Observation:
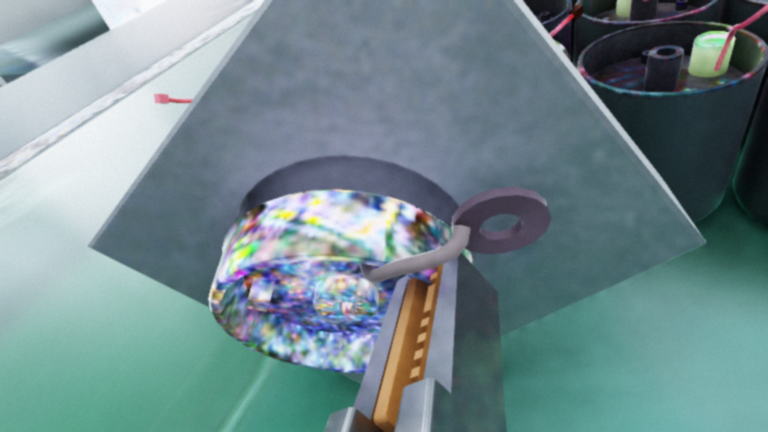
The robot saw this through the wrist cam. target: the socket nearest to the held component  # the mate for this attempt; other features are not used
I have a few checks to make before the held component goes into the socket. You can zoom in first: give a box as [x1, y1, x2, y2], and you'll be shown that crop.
[230, 0, 620, 390]
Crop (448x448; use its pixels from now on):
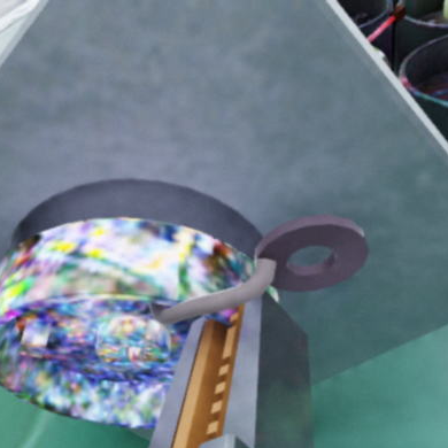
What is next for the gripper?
Swing the held component's rear end 9° closer to the camera, pivoting on its leading end. Move the held component 0.8 mm right and 1.6 mm farther from the camera. Then push it straight in.
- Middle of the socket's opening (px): (142, 292)
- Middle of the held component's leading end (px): (137, 305)
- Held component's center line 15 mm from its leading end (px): (131, 356)
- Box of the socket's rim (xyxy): [4, 179, 280, 372]
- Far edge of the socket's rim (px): (131, 370)
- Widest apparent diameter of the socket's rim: 277 px
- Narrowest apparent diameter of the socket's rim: 191 px
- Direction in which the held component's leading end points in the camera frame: [0.05, -0.77, 0.63]
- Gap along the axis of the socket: 6.4 mm
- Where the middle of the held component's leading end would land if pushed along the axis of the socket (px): (140, 288)
